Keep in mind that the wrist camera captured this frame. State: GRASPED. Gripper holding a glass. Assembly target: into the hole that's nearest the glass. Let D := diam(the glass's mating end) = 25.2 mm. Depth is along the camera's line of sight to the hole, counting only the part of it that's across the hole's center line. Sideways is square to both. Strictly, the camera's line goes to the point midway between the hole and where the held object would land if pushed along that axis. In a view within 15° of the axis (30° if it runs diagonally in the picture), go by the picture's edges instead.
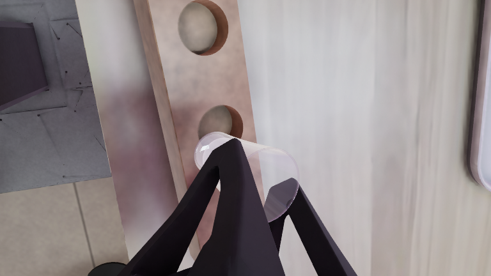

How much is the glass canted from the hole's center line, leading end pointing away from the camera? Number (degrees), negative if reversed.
-1
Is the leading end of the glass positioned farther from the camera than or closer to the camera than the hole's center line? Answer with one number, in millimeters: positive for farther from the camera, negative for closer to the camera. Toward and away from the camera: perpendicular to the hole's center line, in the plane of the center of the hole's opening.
-3
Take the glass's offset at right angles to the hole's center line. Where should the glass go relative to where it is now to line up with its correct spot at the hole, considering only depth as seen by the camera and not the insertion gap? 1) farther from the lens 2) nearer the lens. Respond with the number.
1
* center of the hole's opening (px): (221, 129)
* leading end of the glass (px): (213, 152)
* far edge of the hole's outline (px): (239, 140)
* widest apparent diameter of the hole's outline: 50 px
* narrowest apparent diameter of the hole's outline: 44 px
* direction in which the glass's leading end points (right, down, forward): [-0.48, -0.23, 0.85]
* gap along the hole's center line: 11 mm
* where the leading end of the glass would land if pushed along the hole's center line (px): (206, 147)
